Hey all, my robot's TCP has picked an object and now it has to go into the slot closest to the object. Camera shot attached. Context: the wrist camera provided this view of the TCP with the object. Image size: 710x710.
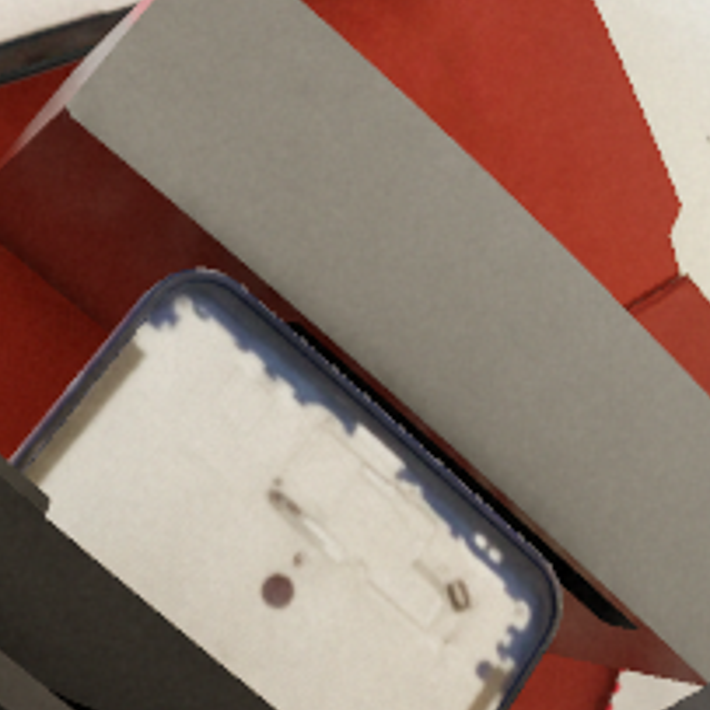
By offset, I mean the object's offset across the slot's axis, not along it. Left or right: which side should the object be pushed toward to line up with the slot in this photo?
right
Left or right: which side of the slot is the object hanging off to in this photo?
left
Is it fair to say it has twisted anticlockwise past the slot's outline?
Yes
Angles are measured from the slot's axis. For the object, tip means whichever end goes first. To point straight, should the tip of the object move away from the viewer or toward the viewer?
toward
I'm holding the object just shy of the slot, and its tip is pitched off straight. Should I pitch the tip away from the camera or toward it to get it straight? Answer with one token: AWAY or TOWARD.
TOWARD
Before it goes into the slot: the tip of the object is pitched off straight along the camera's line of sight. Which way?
Away from the lens
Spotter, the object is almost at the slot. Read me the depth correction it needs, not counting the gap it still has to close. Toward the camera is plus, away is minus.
-18 mm
